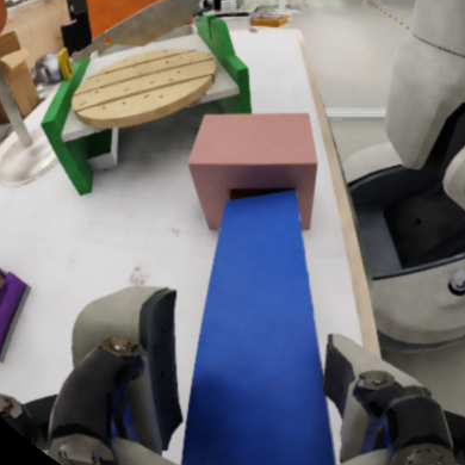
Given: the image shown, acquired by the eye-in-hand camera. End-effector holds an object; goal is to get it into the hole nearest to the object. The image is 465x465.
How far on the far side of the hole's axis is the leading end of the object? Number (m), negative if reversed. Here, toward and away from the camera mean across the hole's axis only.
0.000
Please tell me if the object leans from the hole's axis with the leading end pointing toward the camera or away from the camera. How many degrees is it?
15.1° away
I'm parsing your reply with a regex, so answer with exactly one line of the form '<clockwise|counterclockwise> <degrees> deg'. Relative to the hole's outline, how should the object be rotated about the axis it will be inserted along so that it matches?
clockwise 10.0 deg
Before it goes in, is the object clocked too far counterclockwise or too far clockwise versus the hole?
counterclockwise
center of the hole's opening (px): (262,195)
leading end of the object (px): (262,203)
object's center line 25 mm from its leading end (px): (261,226)
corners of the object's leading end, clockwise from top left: (226,200), (295,189), (298,205), (231,215)
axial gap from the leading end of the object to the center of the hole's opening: 0.007 m
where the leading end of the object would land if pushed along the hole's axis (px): (262,195)
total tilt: 15.1°
